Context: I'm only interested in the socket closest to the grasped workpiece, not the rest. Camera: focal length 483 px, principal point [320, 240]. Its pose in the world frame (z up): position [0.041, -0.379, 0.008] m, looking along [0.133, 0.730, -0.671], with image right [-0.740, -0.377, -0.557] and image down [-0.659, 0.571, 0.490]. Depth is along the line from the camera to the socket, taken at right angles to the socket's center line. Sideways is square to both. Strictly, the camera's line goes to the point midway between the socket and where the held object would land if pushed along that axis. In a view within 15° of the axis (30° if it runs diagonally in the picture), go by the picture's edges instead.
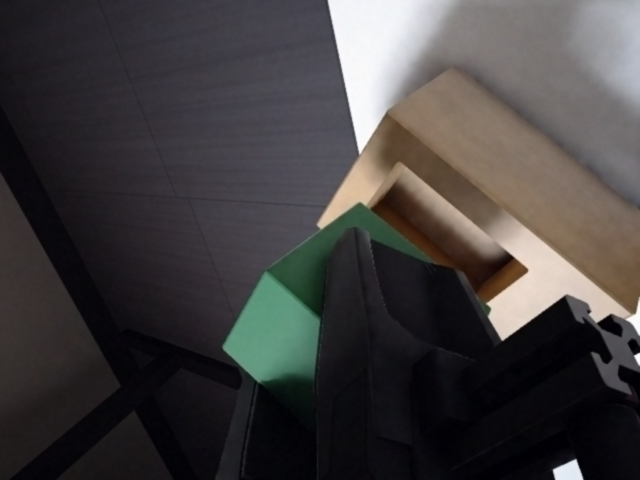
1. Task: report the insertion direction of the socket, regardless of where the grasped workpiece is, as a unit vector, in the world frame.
[0.00, 0.00, -1.00]
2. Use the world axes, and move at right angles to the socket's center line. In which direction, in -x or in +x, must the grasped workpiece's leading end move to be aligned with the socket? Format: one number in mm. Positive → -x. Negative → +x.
0.9
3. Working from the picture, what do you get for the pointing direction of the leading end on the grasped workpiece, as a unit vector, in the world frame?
[-0.02, 0.16, -0.99]
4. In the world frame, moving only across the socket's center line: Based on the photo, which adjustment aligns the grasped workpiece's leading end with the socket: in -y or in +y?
+y
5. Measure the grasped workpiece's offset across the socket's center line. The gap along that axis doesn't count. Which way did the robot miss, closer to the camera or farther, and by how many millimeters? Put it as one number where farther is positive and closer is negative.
-4.5 mm
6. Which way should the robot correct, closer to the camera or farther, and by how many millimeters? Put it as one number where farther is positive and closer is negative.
+4.5 mm
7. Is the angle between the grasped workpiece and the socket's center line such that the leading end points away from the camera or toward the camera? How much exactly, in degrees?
Away, 9°
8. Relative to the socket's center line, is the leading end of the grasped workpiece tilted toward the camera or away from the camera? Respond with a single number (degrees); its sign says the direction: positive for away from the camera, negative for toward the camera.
9
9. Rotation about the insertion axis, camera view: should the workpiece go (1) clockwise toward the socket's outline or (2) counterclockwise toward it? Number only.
1
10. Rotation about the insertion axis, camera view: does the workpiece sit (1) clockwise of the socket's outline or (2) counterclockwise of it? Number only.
2
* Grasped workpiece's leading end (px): [395, 286]
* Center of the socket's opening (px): [430, 247]
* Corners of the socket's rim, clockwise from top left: [398, 160], [530, 270], [458, 325], [349, 229]
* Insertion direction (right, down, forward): [0.56, -0.49, 0.67]
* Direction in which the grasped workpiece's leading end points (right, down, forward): [0.50, -0.38, 0.78]
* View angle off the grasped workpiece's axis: 37°
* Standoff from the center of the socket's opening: 25.2 mm
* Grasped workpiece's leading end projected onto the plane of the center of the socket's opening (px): [436, 236]
